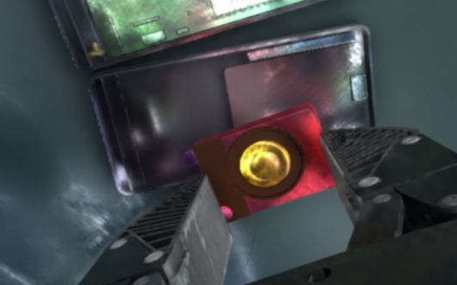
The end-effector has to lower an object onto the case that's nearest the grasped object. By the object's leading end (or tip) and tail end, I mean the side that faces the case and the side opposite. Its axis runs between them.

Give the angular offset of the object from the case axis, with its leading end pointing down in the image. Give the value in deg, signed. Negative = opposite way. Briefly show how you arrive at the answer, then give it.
Leading end at (265, 160)
10 mm back along its center line: (266, 170)
If it were straight, that would be at (271, 169)
The difference has a component of 0.3 px down in the image
At about 2.59 px/mm, that's 0.3 / 2.59 = 0.1 mm
Its tail end leans asin(0.1 / 10) = 1° that way, so its leading end points up in the image
Final answer: -1

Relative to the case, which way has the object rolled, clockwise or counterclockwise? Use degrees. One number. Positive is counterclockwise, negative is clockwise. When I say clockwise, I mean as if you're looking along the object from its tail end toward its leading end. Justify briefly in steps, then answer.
Across its leading end, its midline runs from (208, 179) to (324, 140)
Matched to the case, that would run from (205, 170) to (326, 150)
So it's rolled about 10° counterclockwise
Final answer: 10

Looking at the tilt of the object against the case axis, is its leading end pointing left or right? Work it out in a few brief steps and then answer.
Leading end at (265, 160)
10 mm back along its center line: (266, 170)
If it were straight, that would be at (271, 169)
The difference has a component of 4.4 px left
At about 2.72 px/mm, that's 4.4 / 2.72 = 1.6 mm
Its tail end leans asin(1.6 / 10) = 9° that way, so its leading end points right
Final answer: right

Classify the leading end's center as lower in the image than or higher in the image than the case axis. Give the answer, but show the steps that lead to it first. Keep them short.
Leading end at (265, 160), case at (243, 111)
Gap along the axis ≈ 16.2 mm
Pushed straight on, it lands at (257, 147)
Its miss has a component of 37.2 px down in the image
Scale that way ≈ 2.35 px/mm
Offset = 37.2 / 2.35 = 15.8 mm
Final answer: lower

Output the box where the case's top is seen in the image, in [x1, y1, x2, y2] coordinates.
[83, 21, 379, 199]

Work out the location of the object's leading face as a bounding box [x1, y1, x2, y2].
[192, 100, 336, 215]

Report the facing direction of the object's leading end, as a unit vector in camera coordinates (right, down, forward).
[-0.02, -0.30, 0.95]

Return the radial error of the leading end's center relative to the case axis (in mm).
16.9
